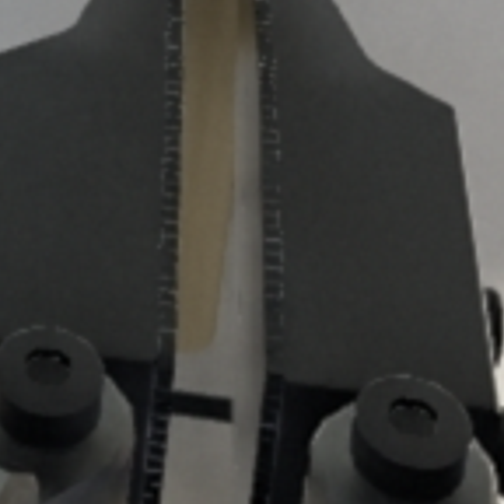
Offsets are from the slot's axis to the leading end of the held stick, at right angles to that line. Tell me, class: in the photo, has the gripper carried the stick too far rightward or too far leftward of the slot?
It has carried it too far leftward.

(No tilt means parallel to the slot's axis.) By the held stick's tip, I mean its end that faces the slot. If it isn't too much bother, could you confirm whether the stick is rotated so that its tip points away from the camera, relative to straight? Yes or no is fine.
No

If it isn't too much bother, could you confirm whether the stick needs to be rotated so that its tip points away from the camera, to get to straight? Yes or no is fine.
Yes

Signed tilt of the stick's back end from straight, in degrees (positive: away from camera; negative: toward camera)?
+4.9°
